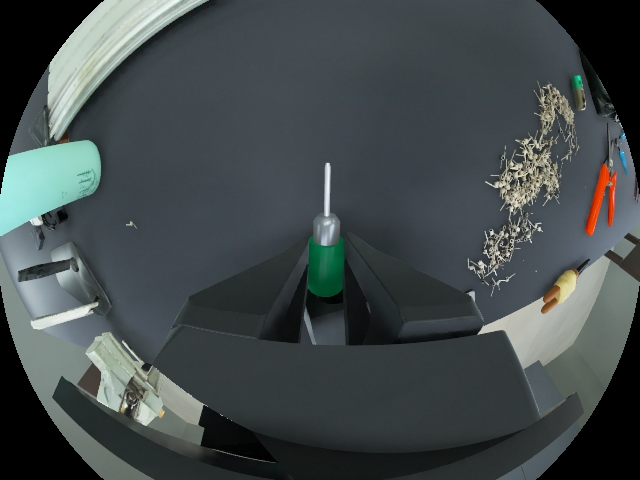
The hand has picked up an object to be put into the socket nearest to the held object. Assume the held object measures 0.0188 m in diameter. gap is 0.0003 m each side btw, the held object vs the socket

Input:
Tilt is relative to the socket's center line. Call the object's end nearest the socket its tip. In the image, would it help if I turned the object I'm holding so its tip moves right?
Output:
Yes
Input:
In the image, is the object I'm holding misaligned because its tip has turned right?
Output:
No
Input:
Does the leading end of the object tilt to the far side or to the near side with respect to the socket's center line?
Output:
Far side
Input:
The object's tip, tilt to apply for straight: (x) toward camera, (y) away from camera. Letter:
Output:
x
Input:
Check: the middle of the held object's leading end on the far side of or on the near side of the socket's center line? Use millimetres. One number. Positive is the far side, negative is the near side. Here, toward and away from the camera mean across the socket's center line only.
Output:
4.2
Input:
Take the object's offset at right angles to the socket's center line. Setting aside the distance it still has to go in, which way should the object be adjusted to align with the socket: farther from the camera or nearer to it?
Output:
Nearer
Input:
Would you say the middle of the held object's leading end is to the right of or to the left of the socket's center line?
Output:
Left
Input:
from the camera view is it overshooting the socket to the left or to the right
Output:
to the left
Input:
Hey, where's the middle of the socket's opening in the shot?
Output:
(335,291)
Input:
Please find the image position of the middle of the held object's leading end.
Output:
(325,286)
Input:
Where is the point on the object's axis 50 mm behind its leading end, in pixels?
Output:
(327,190)
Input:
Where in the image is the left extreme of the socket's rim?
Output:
(316,294)
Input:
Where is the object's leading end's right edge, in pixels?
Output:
(343,285)
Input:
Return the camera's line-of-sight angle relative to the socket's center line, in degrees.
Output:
54°
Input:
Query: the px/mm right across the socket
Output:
2.0
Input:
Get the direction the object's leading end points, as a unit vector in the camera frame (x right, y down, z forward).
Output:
[-0.01, 0.90, 0.43]
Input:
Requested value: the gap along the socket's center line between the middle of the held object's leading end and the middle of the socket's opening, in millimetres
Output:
1.4 mm
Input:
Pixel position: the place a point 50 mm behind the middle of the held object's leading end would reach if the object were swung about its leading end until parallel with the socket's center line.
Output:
(310,190)
